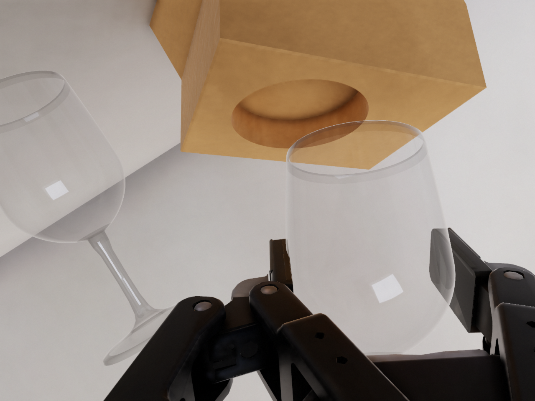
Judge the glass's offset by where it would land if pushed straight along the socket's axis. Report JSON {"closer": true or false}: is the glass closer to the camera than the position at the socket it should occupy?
{"closer": true}
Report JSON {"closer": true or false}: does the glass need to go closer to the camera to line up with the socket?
{"closer": false}
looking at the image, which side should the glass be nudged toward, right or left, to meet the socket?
left
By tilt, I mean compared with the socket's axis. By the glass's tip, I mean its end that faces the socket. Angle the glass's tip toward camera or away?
away
